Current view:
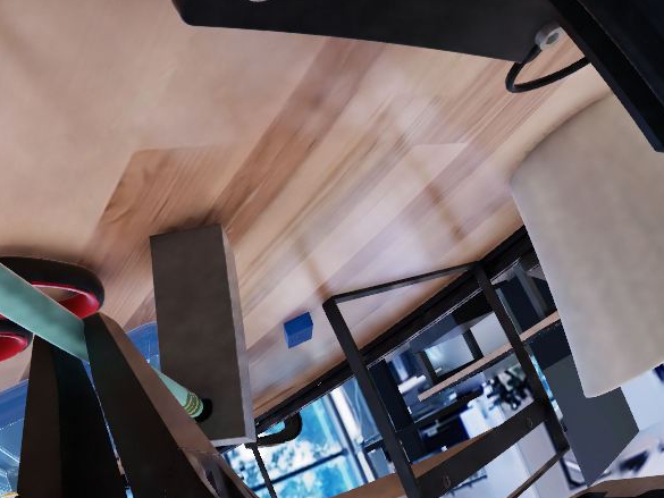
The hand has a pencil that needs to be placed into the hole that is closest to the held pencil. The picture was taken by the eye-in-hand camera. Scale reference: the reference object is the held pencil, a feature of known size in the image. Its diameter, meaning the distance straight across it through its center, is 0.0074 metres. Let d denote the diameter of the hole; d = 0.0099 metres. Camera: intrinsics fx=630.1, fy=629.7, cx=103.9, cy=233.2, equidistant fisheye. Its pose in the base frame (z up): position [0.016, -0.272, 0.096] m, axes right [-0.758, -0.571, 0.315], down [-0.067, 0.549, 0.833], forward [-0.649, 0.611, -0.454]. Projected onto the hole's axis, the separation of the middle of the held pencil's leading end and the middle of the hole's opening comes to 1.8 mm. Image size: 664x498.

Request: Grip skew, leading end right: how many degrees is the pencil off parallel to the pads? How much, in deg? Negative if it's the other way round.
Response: -0.4
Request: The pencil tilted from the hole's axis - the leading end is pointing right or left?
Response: right
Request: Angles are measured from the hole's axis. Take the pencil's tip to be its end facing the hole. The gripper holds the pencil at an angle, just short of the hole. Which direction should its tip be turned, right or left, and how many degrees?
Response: Left, 5.4 degrees
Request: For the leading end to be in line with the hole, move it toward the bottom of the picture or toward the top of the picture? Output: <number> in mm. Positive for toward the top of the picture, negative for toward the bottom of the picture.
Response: 0.2
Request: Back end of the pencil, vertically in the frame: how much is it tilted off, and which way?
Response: 4.3°, up
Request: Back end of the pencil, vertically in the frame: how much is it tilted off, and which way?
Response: 4.3°, up
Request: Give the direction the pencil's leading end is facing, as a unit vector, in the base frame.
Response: [-0.86, 0.49, 0.10]
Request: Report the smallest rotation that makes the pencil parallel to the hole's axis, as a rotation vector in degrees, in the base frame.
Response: [-3, -5, -4]
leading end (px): (194, 407)
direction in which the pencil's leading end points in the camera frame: [0.41, 0.41, 0.81]
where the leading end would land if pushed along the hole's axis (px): (195, 408)
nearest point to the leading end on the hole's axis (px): (196, 407)
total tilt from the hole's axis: 6.9°
